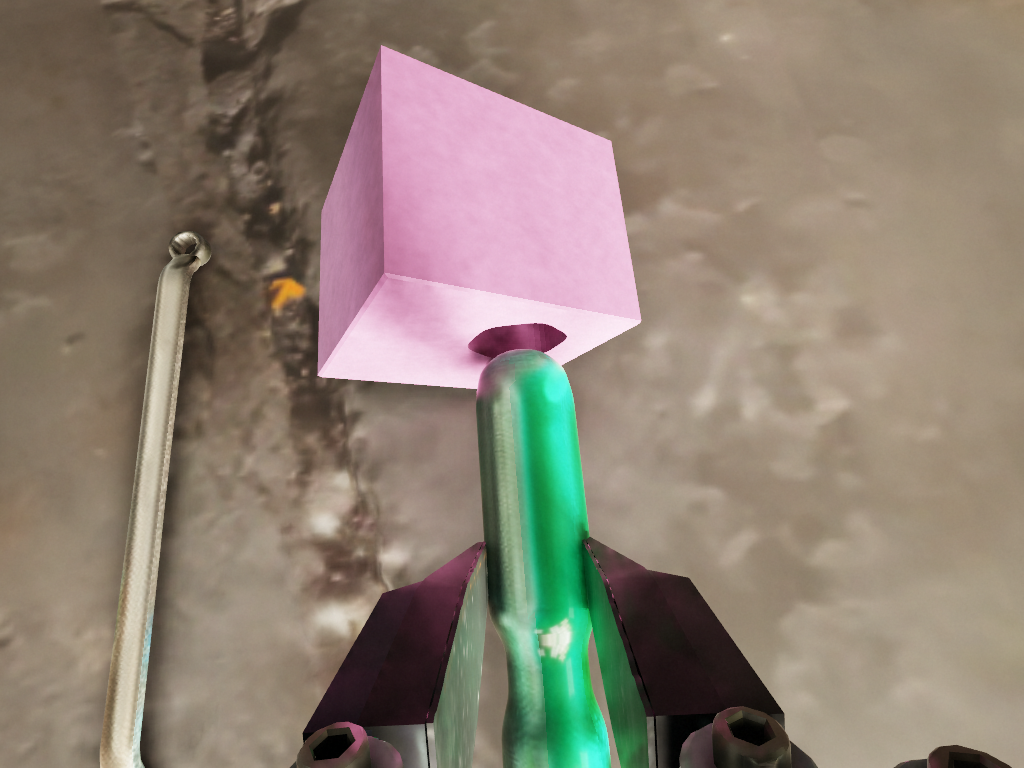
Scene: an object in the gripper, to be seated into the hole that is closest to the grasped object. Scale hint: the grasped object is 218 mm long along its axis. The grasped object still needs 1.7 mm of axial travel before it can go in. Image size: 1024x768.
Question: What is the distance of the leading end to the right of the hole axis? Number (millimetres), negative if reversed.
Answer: 0.3
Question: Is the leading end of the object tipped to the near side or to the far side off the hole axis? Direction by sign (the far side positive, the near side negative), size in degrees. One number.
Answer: -1
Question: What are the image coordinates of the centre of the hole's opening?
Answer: (517, 342)
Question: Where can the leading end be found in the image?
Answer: (519, 352)
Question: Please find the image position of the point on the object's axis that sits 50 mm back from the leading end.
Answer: (540, 589)
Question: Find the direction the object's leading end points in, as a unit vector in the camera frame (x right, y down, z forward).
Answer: [-0.08, -0.96, 0.27]
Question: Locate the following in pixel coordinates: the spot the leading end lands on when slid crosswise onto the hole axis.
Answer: (517, 349)
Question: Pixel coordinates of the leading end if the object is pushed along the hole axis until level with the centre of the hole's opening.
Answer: (518, 345)
